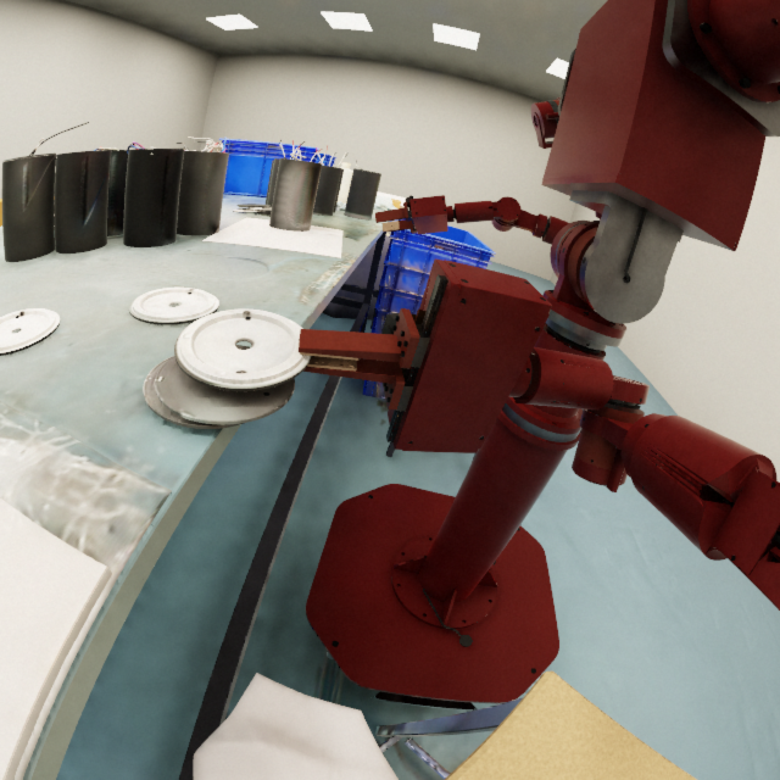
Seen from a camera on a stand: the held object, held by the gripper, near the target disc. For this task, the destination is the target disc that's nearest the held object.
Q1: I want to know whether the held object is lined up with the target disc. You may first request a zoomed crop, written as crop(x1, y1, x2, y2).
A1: crop(40, 220, 340, 520)
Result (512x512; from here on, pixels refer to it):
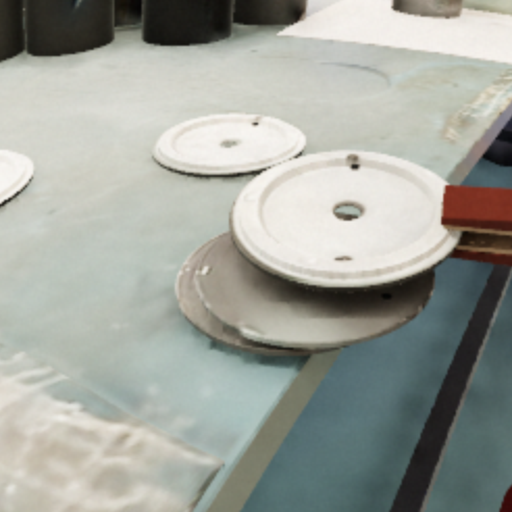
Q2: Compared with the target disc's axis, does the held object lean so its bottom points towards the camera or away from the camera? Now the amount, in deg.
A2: Away, 6.8°
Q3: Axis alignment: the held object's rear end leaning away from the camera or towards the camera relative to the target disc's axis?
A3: Towards
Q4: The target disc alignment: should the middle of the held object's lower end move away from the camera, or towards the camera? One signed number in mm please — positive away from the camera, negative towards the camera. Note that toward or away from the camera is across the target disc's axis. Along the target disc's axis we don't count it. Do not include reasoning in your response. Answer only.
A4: -14.4
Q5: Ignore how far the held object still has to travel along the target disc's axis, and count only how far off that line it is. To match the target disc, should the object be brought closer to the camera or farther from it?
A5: Closer
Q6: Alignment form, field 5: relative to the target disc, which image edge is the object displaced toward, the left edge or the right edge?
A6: Right edge
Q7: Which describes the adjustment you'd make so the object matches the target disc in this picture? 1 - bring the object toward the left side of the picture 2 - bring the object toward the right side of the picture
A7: 1
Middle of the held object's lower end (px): [347, 214]
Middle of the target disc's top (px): [315, 266]
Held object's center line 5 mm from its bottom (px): [347, 203]
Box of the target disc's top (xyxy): [195, 210, 435, 342]
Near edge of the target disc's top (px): [312, 342]
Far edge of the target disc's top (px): [318, 210]
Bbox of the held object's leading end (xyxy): [230, 156, 463, 292]
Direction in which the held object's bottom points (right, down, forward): [-0.23, 0.76, 0.60]
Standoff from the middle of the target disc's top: 14.9 mm
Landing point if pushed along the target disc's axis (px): [346, 247]
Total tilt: 7.1°
